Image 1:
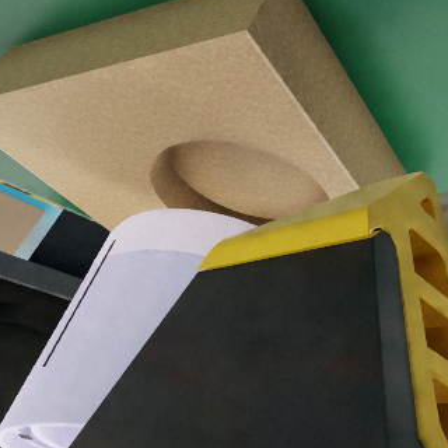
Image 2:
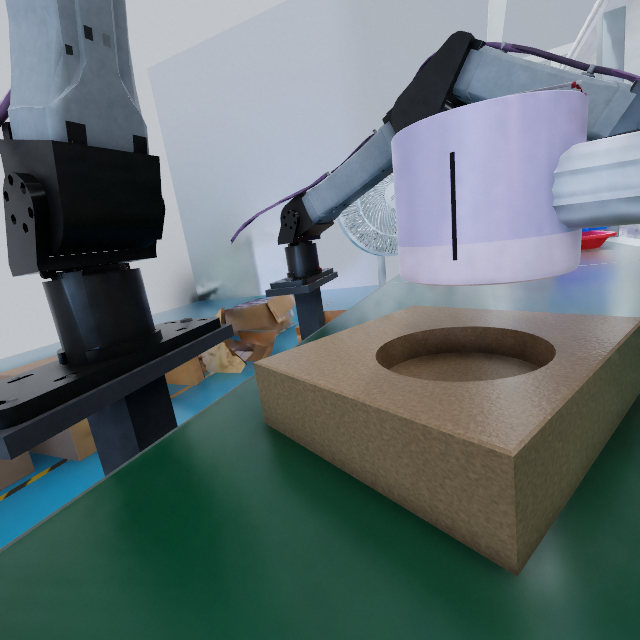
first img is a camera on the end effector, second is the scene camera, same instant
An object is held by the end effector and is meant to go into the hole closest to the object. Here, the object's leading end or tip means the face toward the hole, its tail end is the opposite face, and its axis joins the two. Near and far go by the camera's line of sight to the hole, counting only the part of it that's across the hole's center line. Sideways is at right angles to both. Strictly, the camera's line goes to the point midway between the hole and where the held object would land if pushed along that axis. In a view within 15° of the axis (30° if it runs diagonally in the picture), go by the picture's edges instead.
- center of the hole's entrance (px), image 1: x=243, y=200
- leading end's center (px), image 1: x=215, y=263
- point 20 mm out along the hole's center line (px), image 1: x=223, y=248
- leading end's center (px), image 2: x=481, y=272
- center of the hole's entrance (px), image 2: x=457, y=348
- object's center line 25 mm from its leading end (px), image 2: x=480, y=207
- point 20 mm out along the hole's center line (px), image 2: x=454, y=302
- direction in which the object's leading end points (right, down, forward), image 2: [0.12, 0.96, 0.24]
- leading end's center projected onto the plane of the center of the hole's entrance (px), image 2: x=484, y=345
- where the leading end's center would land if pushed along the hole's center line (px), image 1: x=247, y=184
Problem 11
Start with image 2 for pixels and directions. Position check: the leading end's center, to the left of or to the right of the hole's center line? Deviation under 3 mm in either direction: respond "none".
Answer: right
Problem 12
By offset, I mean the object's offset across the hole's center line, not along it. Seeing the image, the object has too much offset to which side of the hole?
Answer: The right
